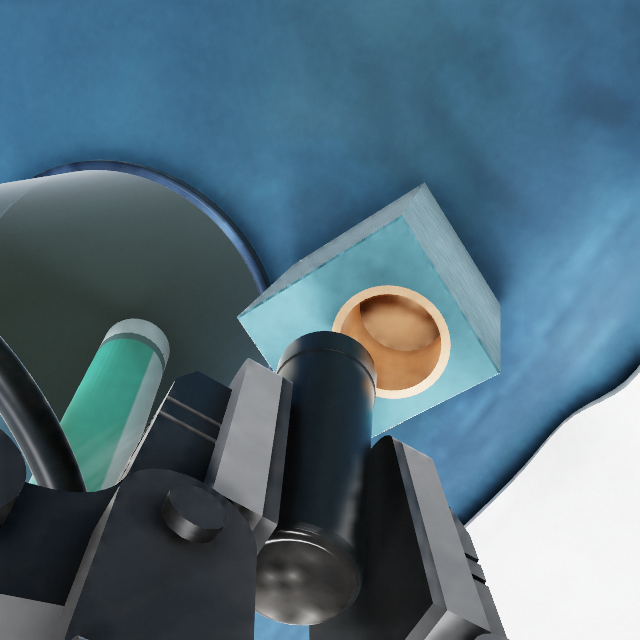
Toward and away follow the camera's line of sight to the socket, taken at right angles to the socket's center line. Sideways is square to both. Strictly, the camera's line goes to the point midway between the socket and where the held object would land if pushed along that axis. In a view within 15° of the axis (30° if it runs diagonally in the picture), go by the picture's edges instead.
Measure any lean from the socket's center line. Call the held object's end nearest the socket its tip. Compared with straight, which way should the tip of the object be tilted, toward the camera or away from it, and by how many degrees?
Away from the camera, 5°
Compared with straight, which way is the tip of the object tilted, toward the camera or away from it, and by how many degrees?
Toward the camera, 5°
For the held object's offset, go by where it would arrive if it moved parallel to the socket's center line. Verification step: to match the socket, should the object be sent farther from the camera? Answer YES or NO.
NO
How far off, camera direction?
3.3 mm too far from the camera.
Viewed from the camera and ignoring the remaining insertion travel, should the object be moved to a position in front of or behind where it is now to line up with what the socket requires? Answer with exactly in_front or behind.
in_front
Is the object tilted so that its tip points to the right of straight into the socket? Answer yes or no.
no
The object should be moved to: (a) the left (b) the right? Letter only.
b
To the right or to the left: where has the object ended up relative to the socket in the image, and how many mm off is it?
To the left, 7.2 mm
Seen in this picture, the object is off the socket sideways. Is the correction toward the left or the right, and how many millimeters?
Toward the right, 7.2 mm
